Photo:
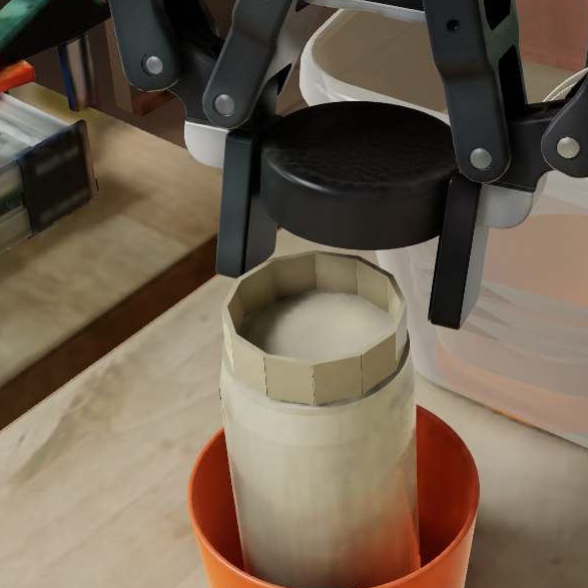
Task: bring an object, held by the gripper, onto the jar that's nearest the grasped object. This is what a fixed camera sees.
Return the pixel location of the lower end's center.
[361, 200]
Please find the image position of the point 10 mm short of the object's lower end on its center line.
[364, 163]
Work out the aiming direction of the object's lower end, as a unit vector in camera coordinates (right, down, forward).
[-0.04, 0.85, 0.53]
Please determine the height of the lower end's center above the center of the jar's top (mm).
12.5
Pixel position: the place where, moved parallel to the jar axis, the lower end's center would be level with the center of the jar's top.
[362, 242]
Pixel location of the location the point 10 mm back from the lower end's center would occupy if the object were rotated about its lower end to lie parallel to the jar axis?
[360, 165]
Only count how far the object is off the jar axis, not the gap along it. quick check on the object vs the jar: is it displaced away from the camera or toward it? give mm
away from the camera, 23.7 mm
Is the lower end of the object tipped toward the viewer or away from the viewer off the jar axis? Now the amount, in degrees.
5.4 degrees toward
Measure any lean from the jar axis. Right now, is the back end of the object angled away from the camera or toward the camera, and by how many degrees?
Away from the camera, 5.4 degrees
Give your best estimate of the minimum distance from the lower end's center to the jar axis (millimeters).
26.7
